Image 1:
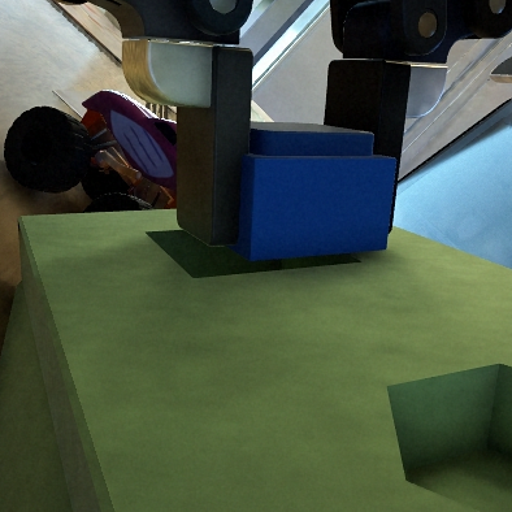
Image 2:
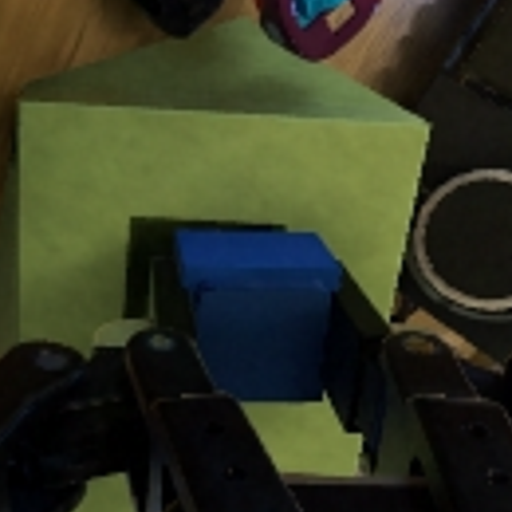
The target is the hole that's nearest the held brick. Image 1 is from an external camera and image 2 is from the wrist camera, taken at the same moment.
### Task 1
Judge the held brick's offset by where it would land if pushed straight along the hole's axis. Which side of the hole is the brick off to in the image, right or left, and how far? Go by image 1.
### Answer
Right, 8.0 mm
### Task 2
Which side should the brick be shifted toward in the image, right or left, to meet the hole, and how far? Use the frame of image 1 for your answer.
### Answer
Left, 8.0 mm
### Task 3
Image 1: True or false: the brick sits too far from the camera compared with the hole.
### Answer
True
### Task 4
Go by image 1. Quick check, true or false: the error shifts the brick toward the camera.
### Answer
False
